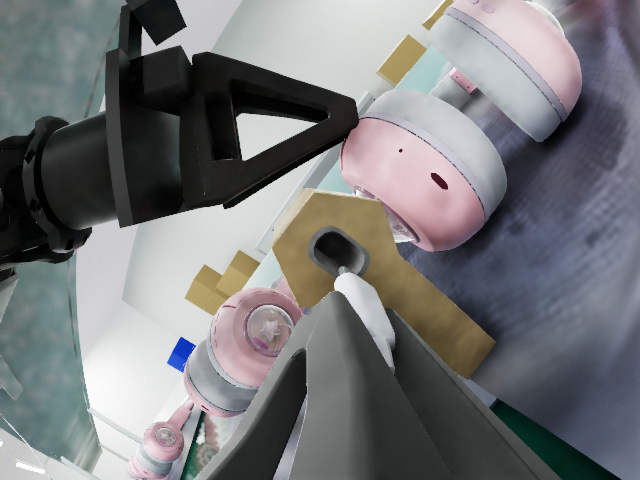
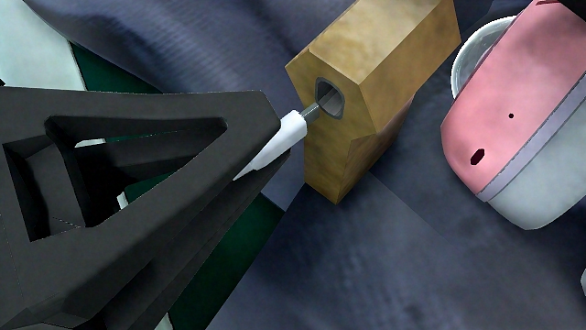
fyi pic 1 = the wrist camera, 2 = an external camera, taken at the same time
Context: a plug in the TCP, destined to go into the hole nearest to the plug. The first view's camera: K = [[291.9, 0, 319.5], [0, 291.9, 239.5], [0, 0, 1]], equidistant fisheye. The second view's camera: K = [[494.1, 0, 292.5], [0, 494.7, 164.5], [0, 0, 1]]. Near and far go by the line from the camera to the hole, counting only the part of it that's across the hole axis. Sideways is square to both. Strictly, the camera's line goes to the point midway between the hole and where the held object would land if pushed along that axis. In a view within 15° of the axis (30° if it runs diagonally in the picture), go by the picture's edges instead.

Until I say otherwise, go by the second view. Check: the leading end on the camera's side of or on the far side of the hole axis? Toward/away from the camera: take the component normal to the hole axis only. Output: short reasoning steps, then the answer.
The second view: leading end at (317, 110), hole at (329, 99)
The first view: leading end at (350, 275), hole at (339, 255)
Let g be the gap along the axis, d the offset away from the second view's camera, and s the offset to the right in the second view
s ≈ -0.3 mm
In the second view it looks 5.1 mm out along the axis: 0.89 g + 0.46 d = 5.1
In the first view it looks 6.2 mm out along the axis: 0.31 g + 0.95 d + 0.08 s = 6.2
Solving: g = 2.8 mm, d = 5.6 mm
Final answer: far side

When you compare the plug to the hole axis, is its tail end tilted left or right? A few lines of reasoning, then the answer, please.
Leading end at (317, 110)
20 mm back along its center line: (267, 147)
If it were straight, that would be at (274, 152)
The difference has a component of 8.9 px left
At about 3.27 px/mm, that's 8.9 / 3.27 = 2.7 mm
Its tail end leans asin(2.7 / 20) = 8° that way, so its leading end points right
Final answer: left

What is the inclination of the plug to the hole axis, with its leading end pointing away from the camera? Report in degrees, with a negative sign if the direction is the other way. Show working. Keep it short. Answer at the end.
Leading end at (317, 110)
20 mm back along its center line: (267, 147)
If it were straight, that would be at (274, 152)
The difference has a component of 2.9 px away from the camera
At about 1.04 px/mm, that's 2.9 / 1.04 = 2.8 mm
Its tail end leans asin(2.8 / 20) = 8° that way, so its leading end points towards the camera
Final answer: -8
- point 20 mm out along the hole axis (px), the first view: (357, 279)
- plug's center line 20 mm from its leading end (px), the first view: (366, 322)
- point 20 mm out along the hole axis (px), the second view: (286, 142)
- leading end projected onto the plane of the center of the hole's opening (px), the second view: (322, 104)
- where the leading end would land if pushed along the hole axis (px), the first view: (348, 272)
